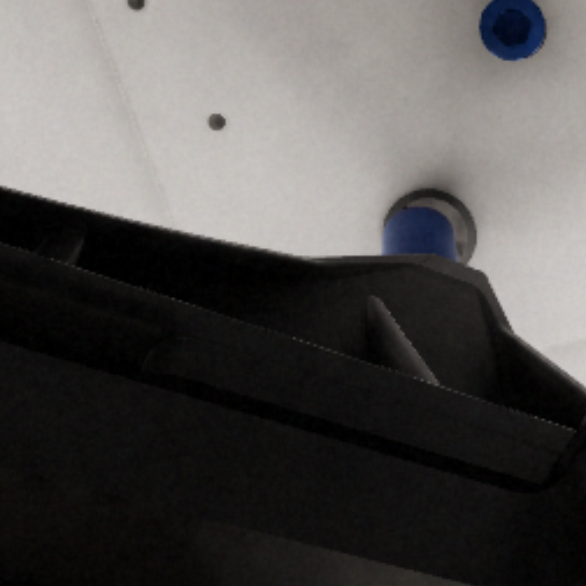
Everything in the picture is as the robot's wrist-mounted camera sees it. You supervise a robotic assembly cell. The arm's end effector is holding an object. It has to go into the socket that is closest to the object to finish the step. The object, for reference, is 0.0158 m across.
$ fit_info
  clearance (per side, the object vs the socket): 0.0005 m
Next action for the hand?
Tilt the object's tail end 9° left and 15° toward the top of the picture, pivoting on its leading end. Shift the object 1.7 mm right and 0.5 mm toward the bottom of the picture. Then slide it straight in.

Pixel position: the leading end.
[418, 237]

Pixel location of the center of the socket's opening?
[429, 235]

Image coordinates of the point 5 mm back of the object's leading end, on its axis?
[419, 248]

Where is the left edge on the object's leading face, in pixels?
[382, 240]

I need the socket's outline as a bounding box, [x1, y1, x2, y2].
[391, 198, 467, 272]

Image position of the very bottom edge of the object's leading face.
[419, 269]

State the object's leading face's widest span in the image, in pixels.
73

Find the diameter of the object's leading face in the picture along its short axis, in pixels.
64

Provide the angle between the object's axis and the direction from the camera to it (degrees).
27

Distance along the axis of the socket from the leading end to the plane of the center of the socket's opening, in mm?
Unclear when looking along the axis: roughly 2 to 22 mm. A look from the side would settle it.

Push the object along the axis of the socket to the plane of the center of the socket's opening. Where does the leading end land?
[422, 233]
